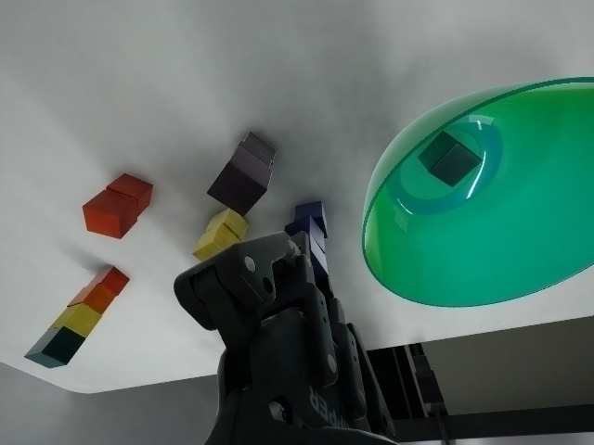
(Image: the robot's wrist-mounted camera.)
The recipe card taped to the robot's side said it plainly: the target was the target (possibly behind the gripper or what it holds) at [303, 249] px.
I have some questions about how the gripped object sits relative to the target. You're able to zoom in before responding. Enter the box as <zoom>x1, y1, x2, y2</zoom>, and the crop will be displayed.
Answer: <zoom>250, 180, 350, 280</zoom>
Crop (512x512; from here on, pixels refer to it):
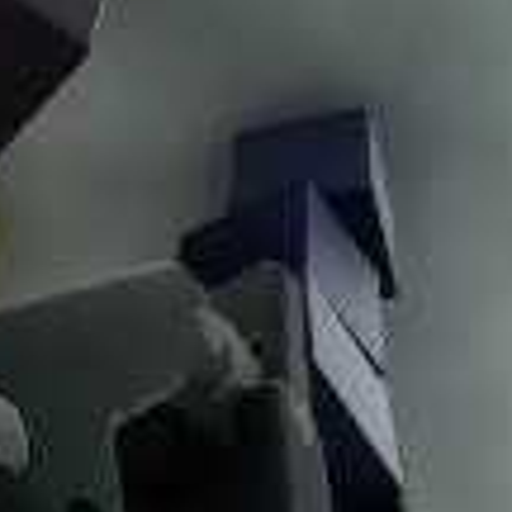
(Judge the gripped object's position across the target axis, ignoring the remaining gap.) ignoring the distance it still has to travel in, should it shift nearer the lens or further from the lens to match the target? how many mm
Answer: further from the lens, 4.7 mm
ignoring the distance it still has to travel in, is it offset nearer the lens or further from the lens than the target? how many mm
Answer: nearer the lens, 4.7 mm
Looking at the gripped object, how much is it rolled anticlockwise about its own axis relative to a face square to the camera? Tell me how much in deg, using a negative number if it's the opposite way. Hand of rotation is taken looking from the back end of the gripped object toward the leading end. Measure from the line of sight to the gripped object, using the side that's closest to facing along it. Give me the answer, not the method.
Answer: 29
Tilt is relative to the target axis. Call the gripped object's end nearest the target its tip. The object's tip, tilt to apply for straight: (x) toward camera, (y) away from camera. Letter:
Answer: x
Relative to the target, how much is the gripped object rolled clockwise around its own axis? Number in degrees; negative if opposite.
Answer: 1
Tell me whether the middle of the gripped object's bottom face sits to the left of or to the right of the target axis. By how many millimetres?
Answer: 0.4 mm left
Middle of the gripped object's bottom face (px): [273, 366]
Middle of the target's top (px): [276, 356]
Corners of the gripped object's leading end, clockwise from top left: [156, 342], [304, 264], [388, 391], [245, 461]
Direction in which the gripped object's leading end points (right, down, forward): [0.00, -0.44, 0.90]
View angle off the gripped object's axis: 33°
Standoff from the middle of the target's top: 7.2 mm
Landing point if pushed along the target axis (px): [274, 334]
